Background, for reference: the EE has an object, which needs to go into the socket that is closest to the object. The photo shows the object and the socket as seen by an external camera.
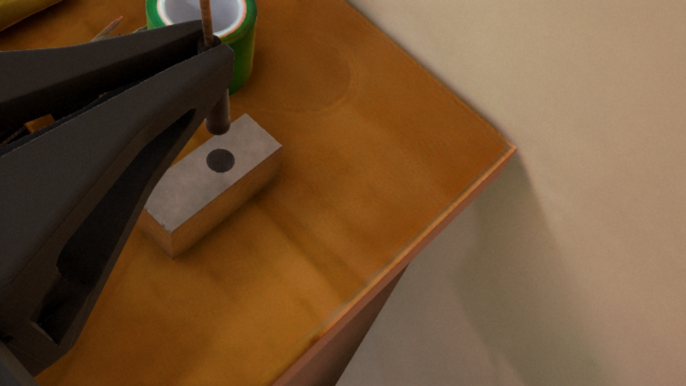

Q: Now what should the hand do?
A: Swing the object's upper end 3 degrees right and 12 degrees away from the camera, pivoting on its leading end. Move the object 1.1 mm right. Then push it straight in.
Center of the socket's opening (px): [220, 160]
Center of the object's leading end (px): [218, 124]
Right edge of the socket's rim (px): [235, 161]
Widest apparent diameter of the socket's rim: 29 px
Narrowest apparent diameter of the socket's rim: 24 px
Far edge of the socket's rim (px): [221, 148]
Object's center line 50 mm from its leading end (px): [208, 34]
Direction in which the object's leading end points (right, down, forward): [-0.12, 0.31, 0.94]
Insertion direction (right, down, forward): [-0.17, 0.49, 0.85]
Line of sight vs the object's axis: 24 degrees
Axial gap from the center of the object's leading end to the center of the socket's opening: 19.1 mm
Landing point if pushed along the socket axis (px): [217, 159]
